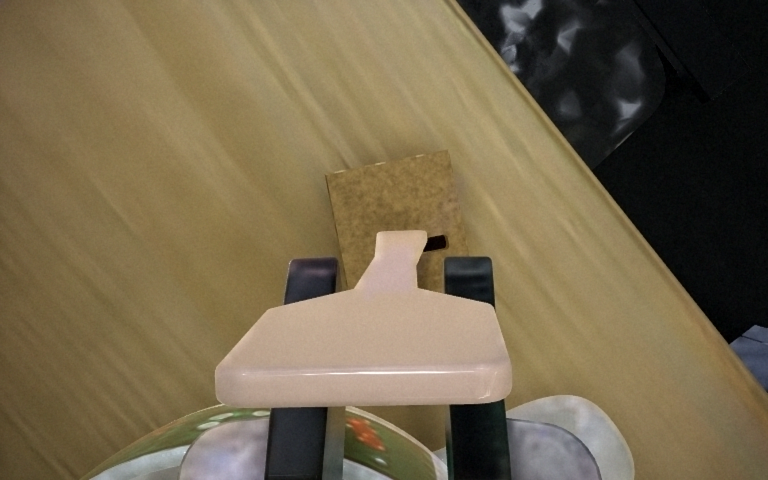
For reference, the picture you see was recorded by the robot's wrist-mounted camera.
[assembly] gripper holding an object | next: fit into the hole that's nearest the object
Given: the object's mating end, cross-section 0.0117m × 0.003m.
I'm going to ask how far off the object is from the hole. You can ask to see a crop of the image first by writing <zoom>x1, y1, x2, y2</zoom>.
<zoom>320, 150, 480, 310</zoom>
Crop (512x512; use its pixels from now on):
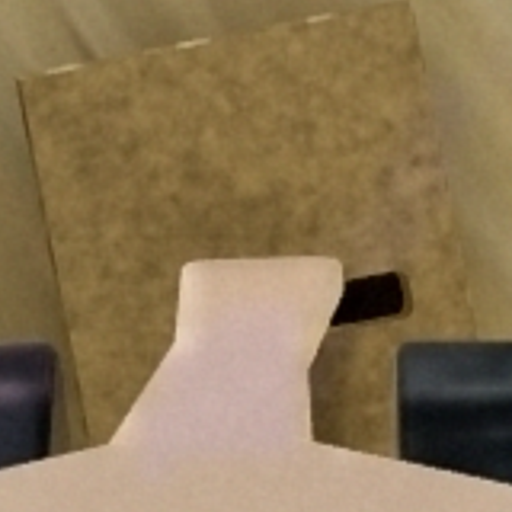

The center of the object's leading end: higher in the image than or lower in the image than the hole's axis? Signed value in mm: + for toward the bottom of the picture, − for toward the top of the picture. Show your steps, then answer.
Leading end at [262, 277], hole at [330, 308]
Gap along the axis ≈ 4.4 mm
Pushed straight in, it lands at [263, 277]
Its miss has a component of 30.7 px toward the top of the picture
Scale that way ≈ 13.27 px/mm
Offset = 30.7 / 13.27 = 2.3 mm
Final answer: -2.3

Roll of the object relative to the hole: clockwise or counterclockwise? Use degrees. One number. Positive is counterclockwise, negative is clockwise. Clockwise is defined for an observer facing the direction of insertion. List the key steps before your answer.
Across its leading end, its midline runs from [190, 279] to [336, 275]
Matched to the hole, that would run from [191, 291] to [334, 263]
So it's rolled about 10° clockwise
Final answer: -10

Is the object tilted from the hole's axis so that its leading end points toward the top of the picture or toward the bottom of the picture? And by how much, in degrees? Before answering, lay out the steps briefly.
Leading end at [262, 277]
50 mm back along its center line: [245, 342]
If it were straight, that would be at [256, 282]
The difference has a component of 60.4 px toward the bottom of the picture
At about 17.73 px/mm, that's 60.4 / 17.73 = 3.4 mm
Its back end leans asin(3.4 / 50) = 4° that way, so its leading end points toward the top of the picture
Final answer: Up, 4°

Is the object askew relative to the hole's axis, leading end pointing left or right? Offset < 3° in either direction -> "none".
none
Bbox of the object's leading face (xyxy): [189, 255, 336, 299]
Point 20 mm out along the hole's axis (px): [335, 312]
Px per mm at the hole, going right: 13.3
